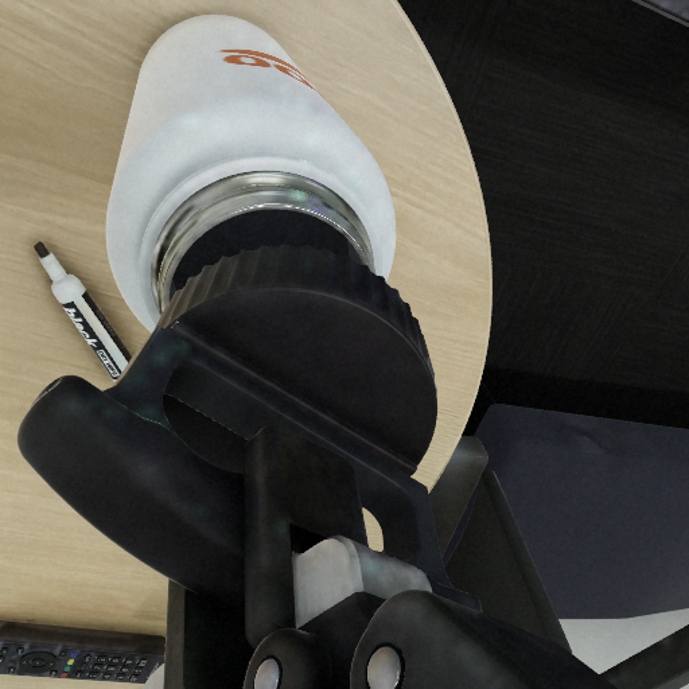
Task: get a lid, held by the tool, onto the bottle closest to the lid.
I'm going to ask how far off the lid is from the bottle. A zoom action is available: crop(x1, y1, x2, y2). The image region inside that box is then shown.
crop(100, 90, 500, 490)
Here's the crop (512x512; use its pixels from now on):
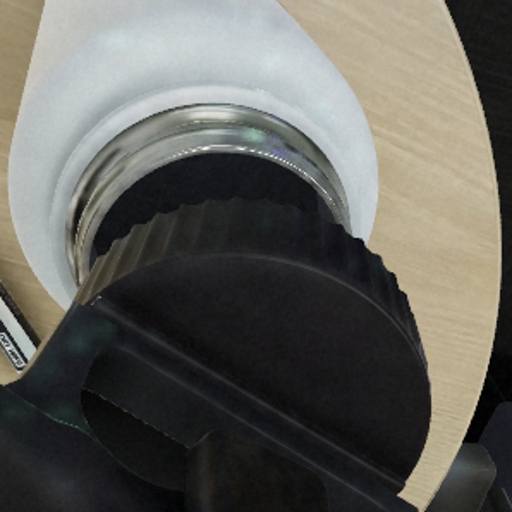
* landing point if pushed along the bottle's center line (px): (231, 304)
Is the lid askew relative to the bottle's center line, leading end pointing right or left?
right
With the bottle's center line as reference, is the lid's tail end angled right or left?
left
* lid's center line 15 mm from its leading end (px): (241, 403)
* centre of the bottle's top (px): (221, 275)
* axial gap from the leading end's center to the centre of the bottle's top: 19.1 mm
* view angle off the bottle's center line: 31°
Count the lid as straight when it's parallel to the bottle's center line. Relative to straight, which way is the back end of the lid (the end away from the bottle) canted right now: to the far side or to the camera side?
Camera side
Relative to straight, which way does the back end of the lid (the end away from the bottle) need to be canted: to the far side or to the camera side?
Far side
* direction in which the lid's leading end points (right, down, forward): [-0.03, -0.55, 0.83]
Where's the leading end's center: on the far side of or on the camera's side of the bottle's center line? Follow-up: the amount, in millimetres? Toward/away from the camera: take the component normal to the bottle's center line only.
7.6 mm to the far side
